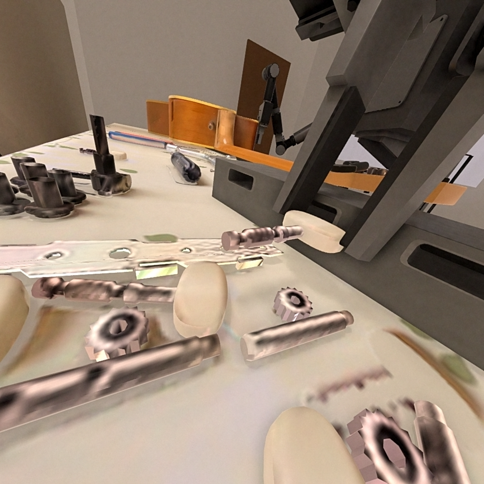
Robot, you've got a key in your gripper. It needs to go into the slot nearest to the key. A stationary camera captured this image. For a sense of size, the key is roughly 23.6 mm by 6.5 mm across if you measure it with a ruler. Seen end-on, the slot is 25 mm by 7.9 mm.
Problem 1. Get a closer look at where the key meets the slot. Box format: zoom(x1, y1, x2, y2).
zoom(200, 130, 460, 390)
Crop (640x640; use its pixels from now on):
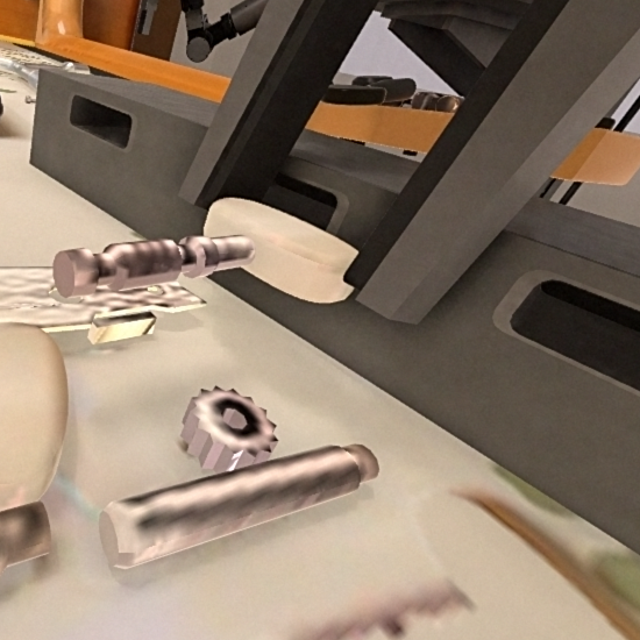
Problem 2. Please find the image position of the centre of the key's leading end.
(303, 241)
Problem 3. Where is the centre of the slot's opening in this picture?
(265, 191)
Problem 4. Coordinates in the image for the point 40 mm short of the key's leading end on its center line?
(79, 272)
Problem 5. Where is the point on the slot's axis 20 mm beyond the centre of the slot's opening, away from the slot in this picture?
(194, 199)
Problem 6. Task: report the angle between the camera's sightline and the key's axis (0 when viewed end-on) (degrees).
32 deg
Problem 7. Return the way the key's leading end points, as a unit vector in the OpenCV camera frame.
[0.84, -0.13, 0.53]
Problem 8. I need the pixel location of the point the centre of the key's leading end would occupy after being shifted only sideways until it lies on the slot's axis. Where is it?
(243, 194)
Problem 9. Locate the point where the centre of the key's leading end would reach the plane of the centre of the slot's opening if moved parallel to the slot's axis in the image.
(324, 235)
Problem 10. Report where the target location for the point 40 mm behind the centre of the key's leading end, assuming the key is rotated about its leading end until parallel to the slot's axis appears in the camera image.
(103, 292)
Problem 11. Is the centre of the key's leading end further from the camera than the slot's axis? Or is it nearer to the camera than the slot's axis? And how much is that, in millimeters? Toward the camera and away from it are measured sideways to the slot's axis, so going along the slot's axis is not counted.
Nearer, 9.2 mm
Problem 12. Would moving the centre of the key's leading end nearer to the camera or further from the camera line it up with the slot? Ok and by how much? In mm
Further, 9.2 mm
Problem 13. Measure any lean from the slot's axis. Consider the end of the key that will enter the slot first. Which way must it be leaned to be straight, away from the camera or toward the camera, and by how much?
Away from the camera, 5°
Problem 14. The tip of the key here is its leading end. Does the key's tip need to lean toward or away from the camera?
It needs to lean away from the camera.
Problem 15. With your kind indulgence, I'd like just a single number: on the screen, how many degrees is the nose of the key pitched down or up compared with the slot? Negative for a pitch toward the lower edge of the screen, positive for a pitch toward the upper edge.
-3°
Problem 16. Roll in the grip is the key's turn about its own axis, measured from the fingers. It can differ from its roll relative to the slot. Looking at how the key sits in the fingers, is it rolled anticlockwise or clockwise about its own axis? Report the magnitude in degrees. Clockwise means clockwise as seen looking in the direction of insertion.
Anticlockwise, 2 deg
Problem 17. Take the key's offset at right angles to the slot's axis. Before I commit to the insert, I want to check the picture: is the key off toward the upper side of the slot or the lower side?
It's off toward the lower side in the picture.
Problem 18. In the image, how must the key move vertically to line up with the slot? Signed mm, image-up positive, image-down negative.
+9.1 mm
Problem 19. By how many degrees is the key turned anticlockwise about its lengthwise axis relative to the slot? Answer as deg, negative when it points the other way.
1
